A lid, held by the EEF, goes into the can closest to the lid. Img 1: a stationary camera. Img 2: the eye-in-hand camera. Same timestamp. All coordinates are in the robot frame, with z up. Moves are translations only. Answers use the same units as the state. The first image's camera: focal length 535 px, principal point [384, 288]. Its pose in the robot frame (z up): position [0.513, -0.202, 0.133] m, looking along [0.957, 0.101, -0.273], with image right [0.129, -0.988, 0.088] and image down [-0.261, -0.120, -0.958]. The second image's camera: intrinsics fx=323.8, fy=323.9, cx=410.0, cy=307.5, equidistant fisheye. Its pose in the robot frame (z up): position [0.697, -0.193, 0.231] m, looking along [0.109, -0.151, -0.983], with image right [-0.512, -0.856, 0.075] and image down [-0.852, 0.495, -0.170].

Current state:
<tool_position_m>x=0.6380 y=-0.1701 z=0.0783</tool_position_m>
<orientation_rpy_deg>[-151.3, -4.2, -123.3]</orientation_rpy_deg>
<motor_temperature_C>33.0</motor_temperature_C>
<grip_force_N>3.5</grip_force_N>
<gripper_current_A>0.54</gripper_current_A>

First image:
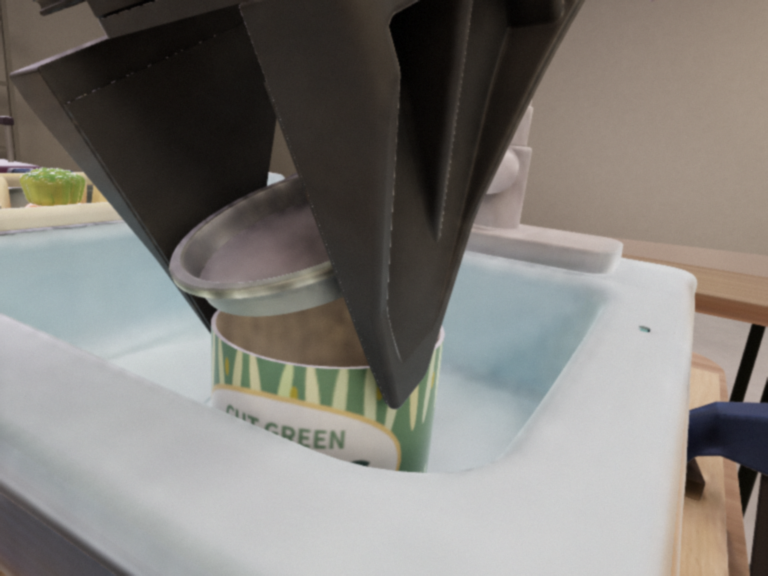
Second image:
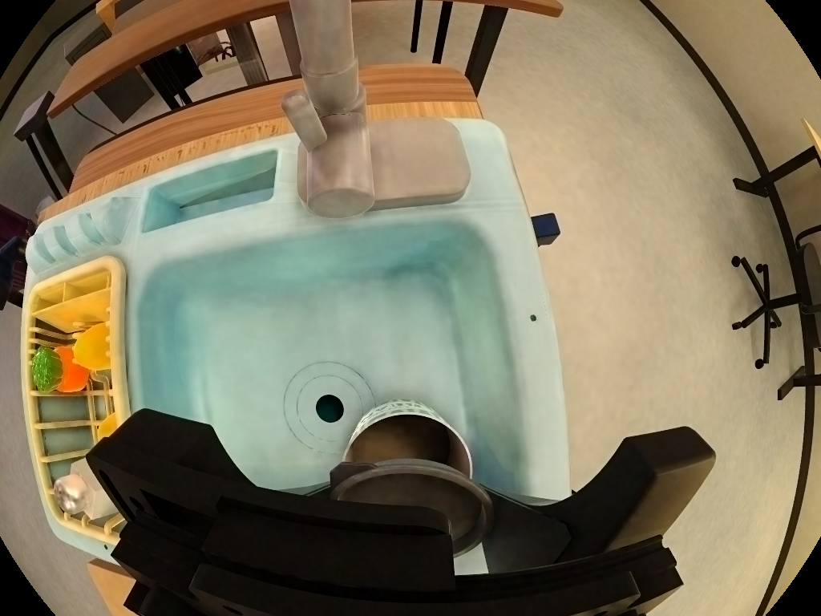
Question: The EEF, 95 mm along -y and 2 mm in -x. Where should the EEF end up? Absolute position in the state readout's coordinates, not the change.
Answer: x=0.6360 y=-0.2651 z=0.0783
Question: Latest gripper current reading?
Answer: 0.54 A
